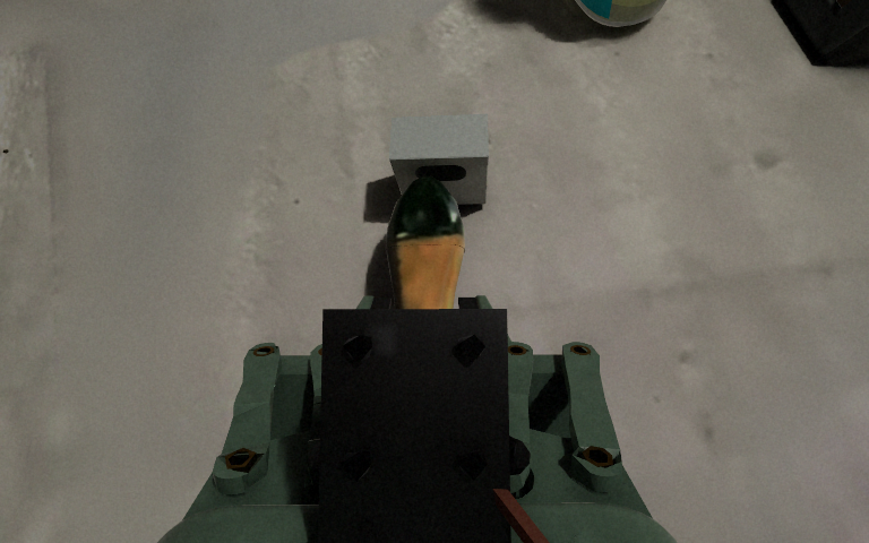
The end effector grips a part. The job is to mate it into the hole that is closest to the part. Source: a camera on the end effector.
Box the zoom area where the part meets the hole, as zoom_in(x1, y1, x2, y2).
zoom_in(290, 130, 490, 330)
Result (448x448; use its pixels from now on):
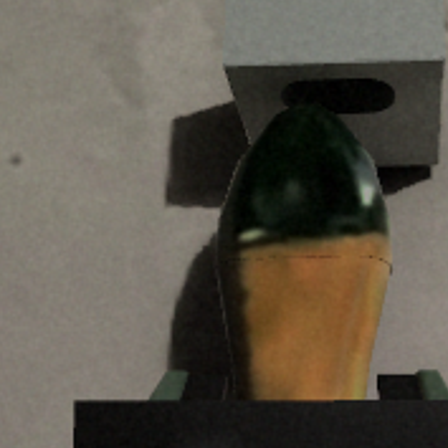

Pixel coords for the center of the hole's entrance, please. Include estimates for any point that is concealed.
[337, 97]

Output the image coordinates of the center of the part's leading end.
[307, 104]

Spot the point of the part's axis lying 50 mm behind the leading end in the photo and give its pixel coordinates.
[302, 310]

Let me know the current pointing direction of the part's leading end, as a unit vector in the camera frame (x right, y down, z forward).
[0.01, -0.93, 0.36]

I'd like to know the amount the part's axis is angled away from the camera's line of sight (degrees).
56°

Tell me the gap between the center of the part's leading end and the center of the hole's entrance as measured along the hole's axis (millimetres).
1 mm

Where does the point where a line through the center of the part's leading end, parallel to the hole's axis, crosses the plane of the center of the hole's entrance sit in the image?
[307, 99]

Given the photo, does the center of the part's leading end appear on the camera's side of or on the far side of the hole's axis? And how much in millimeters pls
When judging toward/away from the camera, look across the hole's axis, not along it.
far side, 2 mm

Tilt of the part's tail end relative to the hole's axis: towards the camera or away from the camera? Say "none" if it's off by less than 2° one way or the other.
towards

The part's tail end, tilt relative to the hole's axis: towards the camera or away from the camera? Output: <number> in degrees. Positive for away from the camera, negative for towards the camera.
-4
